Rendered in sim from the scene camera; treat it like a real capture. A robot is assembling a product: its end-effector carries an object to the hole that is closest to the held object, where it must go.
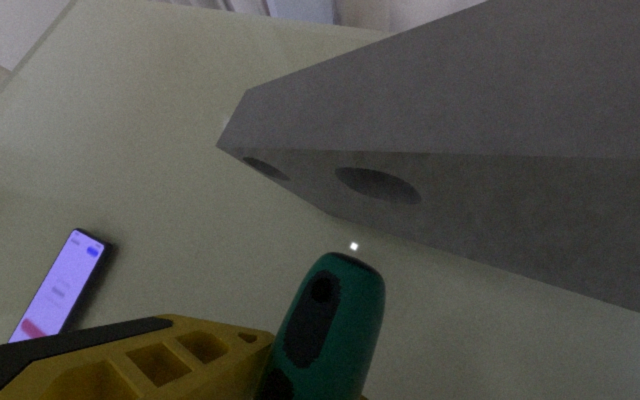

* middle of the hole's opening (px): (375, 186)
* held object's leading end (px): (356, 257)
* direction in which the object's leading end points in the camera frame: [0.40, -0.90, 0.20]
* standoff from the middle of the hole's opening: 26.2 mm
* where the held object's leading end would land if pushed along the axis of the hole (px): (382, 190)
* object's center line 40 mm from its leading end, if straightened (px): (309, 378)
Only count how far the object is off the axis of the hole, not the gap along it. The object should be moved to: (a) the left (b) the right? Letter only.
a
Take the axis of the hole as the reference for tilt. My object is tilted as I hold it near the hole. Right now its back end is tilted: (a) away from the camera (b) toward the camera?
b
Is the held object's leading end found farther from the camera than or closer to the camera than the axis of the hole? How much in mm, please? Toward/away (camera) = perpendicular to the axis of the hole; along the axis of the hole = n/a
farther, 0.9 mm
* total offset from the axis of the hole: 3.1 mm
